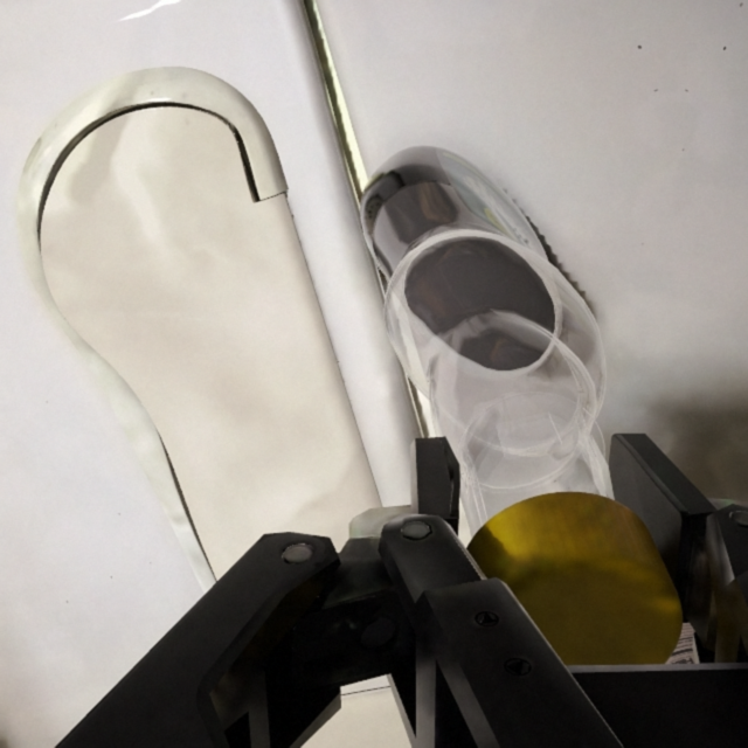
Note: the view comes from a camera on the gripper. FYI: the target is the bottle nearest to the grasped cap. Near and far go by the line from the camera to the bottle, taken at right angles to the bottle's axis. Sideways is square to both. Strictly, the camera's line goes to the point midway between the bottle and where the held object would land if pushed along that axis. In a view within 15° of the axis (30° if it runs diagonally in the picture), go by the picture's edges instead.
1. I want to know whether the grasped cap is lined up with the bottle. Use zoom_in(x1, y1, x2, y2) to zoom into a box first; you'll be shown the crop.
zoom_in(410, 430, 710, 730)
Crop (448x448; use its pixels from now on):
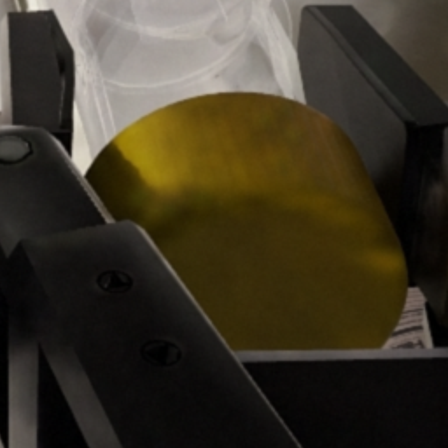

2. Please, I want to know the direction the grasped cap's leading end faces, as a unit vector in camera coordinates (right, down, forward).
[-0.01, -0.48, 0.87]

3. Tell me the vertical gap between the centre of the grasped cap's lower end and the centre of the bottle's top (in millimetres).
19.5

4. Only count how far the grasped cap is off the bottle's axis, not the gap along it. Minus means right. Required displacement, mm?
-1.8 mm

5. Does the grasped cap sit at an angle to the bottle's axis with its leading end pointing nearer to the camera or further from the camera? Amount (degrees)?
5° nearer

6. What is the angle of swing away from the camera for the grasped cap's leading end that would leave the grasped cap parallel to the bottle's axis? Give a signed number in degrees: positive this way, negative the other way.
5

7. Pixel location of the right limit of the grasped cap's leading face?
(362, 164)

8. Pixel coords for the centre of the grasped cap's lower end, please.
(219, 204)

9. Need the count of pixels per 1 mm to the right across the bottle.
7.5

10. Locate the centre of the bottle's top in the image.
(202, 112)

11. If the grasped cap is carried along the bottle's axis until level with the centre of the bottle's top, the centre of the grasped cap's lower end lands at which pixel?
(189, 114)

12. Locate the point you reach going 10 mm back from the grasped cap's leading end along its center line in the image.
(238, 266)

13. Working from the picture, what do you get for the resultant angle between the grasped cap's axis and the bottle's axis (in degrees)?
6
